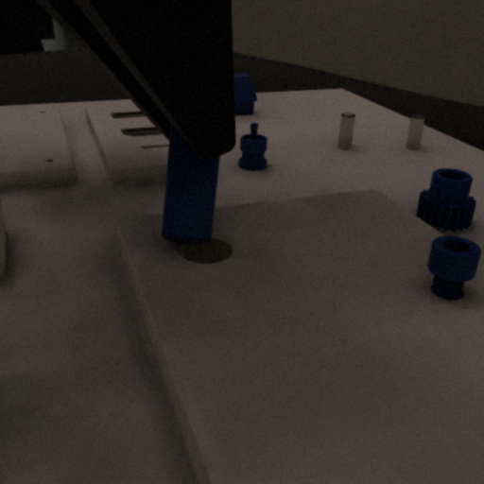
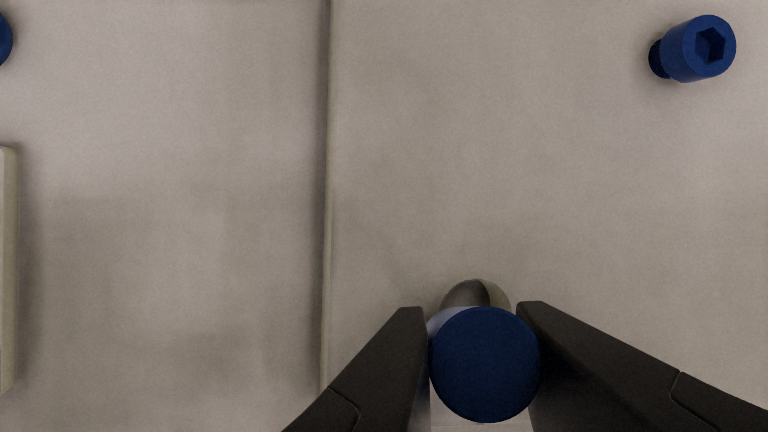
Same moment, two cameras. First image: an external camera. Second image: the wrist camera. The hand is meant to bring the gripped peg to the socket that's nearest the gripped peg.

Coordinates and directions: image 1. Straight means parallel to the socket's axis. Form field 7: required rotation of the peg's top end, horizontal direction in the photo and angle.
Left, 6.1°
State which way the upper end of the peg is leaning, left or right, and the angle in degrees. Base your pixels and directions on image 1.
Right, 6.1 degrees
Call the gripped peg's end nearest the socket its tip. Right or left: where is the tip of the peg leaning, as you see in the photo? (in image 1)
left
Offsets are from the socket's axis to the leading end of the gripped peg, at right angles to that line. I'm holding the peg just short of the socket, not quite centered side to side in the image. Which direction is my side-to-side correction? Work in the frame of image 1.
Rightward.
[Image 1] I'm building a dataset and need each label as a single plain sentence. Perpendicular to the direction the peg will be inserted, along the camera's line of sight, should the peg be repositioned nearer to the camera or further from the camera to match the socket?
It should be repositioned nearer to the camera.
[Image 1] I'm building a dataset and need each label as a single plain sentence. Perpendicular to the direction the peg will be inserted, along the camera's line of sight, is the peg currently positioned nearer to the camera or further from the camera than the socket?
It is positioned further from the camera.
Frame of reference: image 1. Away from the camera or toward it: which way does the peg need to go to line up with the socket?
toward
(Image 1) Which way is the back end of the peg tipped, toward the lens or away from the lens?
Away from the lens
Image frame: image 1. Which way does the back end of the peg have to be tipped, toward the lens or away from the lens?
Toward the lens
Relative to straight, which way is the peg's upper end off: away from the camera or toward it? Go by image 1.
Its upper end is off away from the camera.
